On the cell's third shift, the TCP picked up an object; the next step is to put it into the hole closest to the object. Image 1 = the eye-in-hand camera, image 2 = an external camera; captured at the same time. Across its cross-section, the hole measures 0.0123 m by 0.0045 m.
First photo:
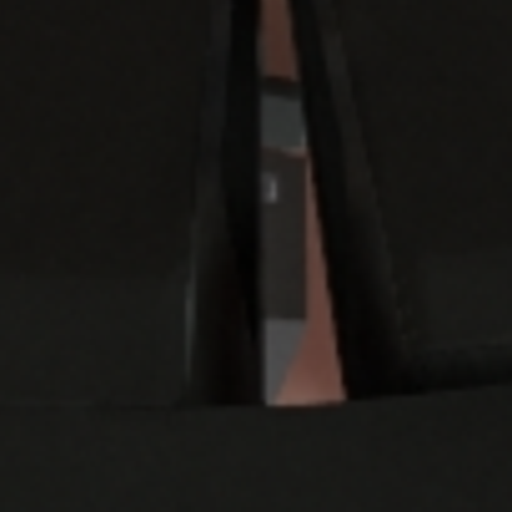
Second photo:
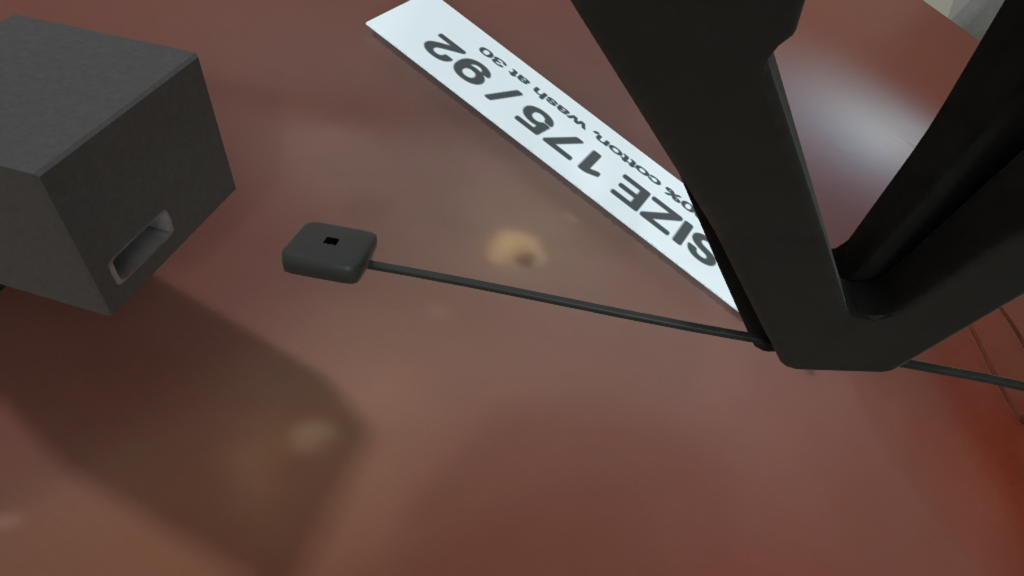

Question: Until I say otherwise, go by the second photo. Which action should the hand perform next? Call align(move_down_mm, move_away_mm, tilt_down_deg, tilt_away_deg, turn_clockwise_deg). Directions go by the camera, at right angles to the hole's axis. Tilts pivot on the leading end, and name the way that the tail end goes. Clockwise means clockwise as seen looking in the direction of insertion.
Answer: align(6.0, 7.6, 4, -7, -15)
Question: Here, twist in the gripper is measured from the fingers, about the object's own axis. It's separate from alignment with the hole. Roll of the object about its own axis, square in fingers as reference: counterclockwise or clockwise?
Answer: Clockwise
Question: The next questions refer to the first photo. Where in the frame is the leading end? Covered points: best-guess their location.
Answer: [259, 137]
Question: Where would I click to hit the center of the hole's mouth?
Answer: [229, 184]
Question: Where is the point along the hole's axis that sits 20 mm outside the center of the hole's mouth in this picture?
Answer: [248, 107]
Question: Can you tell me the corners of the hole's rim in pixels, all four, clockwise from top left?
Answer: [183, 165], [276, 174], [276, 201], [181, 193]
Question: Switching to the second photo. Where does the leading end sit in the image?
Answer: [292, 244]
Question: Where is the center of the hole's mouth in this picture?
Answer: [142, 246]
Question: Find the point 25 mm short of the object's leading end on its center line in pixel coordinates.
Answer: [467, 278]
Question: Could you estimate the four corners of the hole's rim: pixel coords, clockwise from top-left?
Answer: [111, 261], [163, 211], [171, 233], [121, 282]
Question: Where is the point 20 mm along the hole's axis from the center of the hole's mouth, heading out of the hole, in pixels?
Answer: [255, 277]
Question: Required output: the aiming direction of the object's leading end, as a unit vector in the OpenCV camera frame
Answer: [-0.98, -0.19, 0.05]
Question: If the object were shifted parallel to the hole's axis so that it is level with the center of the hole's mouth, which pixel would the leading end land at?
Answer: [119, 199]
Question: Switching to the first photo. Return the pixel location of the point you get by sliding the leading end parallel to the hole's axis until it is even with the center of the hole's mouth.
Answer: [230, 244]
